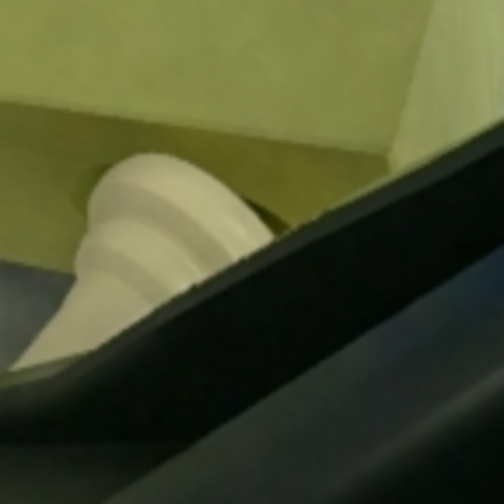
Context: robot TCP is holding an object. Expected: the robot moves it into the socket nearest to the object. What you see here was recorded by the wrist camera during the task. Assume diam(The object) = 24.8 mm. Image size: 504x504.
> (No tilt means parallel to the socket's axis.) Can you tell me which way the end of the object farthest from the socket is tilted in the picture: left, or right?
Left
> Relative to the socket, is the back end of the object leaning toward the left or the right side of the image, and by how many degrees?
Toward the left side, 25.0 degrees
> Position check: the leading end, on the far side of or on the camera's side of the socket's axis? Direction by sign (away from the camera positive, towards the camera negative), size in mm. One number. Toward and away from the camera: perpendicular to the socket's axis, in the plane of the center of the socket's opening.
-12
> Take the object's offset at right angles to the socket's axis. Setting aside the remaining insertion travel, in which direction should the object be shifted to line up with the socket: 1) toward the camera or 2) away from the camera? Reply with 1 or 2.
2
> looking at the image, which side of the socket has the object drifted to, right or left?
right
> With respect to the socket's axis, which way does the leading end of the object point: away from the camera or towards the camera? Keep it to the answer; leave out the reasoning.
away
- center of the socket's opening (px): [190, 230]
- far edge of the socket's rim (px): [177, 272]
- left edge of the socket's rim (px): [68, 188]
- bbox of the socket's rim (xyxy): [68, 164, 314, 289]
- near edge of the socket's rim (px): [206, 180]
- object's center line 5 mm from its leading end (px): [175, 287]
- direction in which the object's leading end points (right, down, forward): [0.64, -0.56, 0.52]
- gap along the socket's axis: 6 mm
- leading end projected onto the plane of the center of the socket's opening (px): [230, 197]
